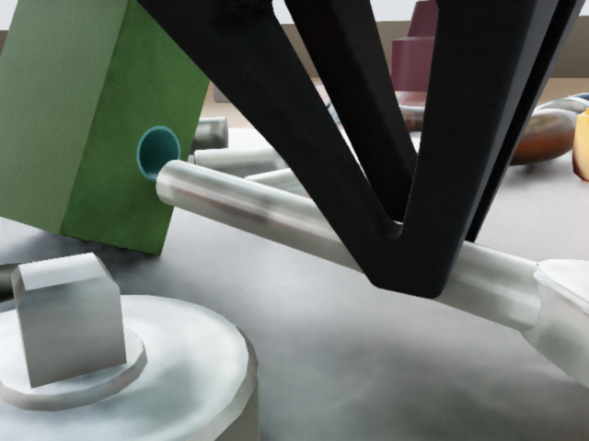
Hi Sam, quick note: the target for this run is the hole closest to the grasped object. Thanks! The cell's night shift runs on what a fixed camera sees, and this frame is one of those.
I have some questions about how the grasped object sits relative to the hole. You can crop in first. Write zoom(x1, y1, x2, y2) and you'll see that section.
zoom(20, 20, 270, 270)
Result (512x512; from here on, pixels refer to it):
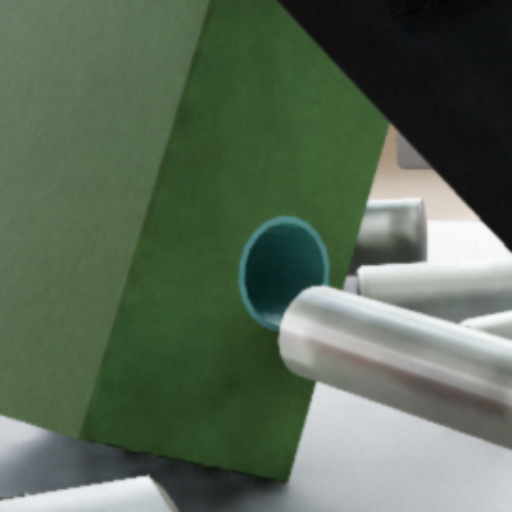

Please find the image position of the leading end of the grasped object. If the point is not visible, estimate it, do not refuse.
(306, 329)

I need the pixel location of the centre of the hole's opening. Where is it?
(285, 274)

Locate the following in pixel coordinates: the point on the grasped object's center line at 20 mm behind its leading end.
(418, 365)

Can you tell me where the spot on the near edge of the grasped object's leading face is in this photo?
(272, 324)

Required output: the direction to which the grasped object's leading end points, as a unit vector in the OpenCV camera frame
[-0.82, -0.26, 0.51]

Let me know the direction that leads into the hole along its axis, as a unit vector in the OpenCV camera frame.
[-0.81, -0.17, 0.56]

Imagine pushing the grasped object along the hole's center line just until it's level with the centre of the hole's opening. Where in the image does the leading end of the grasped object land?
(264, 321)

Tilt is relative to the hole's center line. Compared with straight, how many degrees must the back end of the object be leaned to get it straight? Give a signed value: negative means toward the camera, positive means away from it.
-3°

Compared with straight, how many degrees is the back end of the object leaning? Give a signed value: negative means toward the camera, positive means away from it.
+3°

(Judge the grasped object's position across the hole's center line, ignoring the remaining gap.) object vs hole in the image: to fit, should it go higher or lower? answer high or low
high

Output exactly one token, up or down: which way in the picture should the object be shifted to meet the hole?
up

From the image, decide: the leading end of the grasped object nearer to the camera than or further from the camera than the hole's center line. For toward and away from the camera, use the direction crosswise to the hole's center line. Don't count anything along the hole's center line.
nearer

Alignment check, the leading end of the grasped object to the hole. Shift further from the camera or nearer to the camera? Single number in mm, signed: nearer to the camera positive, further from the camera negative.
-2.5
